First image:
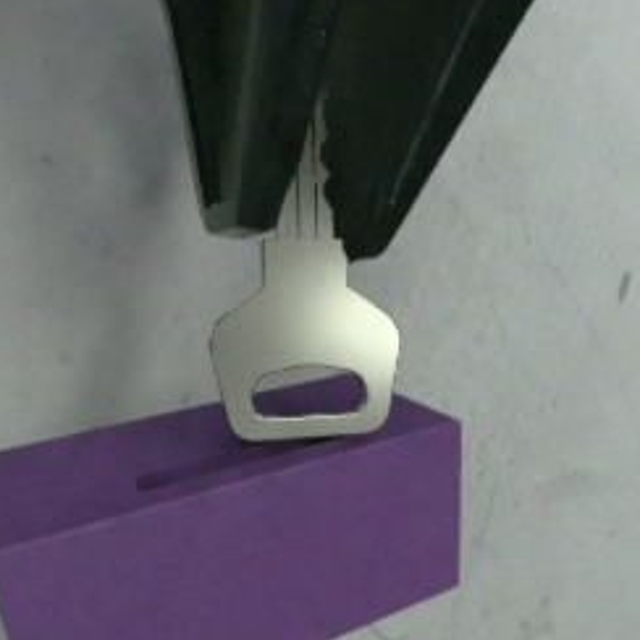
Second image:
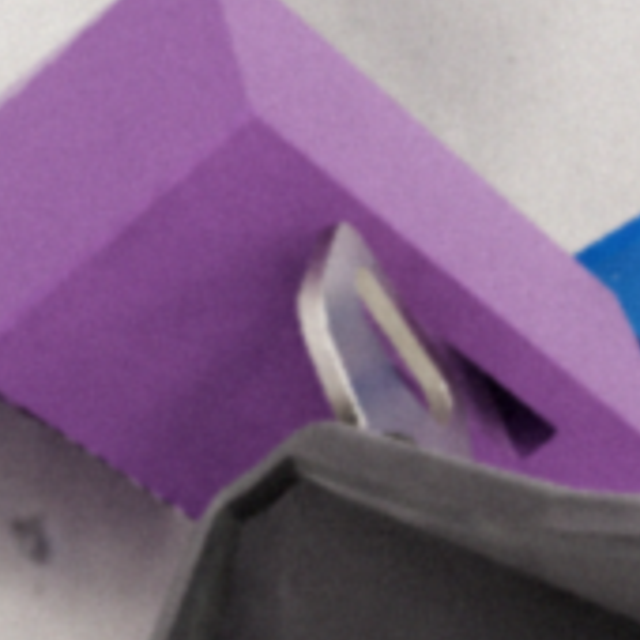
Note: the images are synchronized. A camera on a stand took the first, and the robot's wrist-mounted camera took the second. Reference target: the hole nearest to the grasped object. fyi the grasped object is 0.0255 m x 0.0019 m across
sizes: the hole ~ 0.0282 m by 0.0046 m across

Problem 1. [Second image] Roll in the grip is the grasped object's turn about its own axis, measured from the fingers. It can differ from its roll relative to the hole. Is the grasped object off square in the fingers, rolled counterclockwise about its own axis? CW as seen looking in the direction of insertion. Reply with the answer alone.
no
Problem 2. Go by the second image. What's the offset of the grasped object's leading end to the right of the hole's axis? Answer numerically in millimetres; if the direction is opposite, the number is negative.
-1.6
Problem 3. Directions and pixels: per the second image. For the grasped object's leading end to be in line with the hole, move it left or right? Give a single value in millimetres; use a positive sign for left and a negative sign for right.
-1.6
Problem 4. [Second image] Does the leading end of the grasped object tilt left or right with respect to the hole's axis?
right
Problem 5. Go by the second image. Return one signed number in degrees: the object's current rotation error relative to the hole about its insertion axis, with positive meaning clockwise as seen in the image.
12
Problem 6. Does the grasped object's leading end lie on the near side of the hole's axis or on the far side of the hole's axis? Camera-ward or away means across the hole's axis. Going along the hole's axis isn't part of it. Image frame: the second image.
near side
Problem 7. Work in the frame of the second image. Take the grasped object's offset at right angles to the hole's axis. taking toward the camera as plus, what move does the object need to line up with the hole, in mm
-9.0 mm
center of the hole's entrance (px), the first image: (243,456)
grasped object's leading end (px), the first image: (310,437)
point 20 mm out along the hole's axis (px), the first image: (223,304)
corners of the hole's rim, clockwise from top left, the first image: (131,478), (329,426), (345,436), (139,492)
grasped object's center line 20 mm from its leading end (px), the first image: (305,283)
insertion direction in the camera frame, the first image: [0.07, 0.92, 0.37]
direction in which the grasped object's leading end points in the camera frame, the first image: [0.03, 0.99, 0.15]
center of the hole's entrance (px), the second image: (438,367)
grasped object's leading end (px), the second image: (395,305)
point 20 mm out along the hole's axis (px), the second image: (500,539)
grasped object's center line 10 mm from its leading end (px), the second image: (393,390)
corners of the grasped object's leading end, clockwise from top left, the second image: (322,218), (344,209), (464,387), (444,395)
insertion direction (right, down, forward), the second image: [-0.21, -0.53, 0.82]
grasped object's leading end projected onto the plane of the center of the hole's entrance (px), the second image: (392,295)
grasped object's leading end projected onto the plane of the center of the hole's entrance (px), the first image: (311,445)
